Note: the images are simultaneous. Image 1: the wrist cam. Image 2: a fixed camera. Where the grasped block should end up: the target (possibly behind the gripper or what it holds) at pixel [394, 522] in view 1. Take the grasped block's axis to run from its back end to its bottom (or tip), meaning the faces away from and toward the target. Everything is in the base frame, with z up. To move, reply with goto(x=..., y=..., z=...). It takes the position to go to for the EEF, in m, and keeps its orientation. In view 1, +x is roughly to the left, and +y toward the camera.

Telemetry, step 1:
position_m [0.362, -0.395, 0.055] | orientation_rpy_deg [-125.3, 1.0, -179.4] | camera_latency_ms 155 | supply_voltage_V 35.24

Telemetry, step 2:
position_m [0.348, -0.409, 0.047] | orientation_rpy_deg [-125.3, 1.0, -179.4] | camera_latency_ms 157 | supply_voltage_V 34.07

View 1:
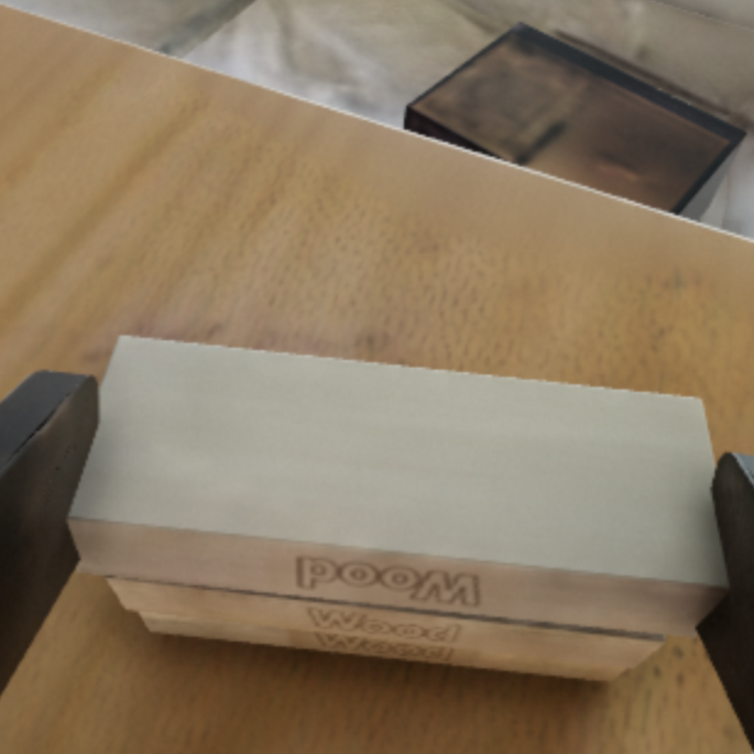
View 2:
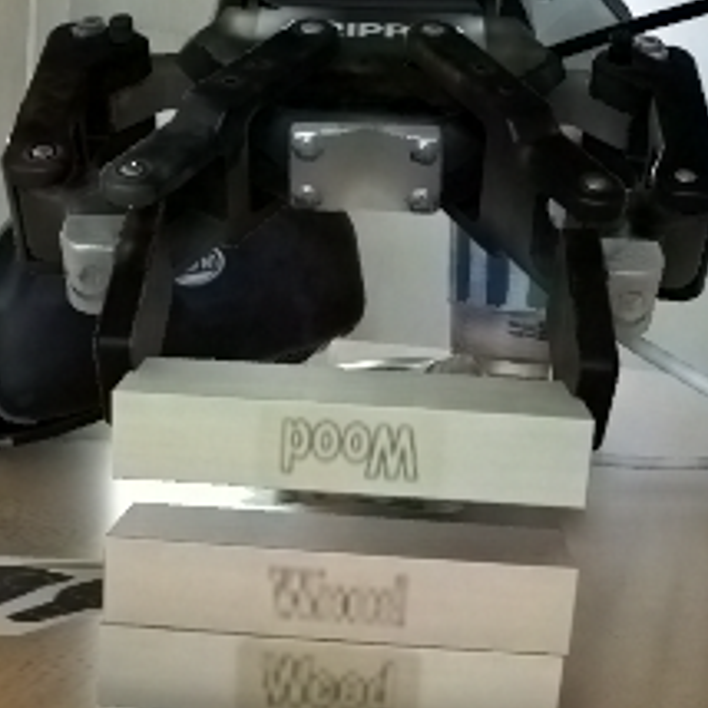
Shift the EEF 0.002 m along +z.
goto(x=0.348, y=-0.409, z=0.049)
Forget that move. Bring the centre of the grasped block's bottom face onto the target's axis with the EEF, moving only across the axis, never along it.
goto(x=0.348, y=-0.411, z=0.047)
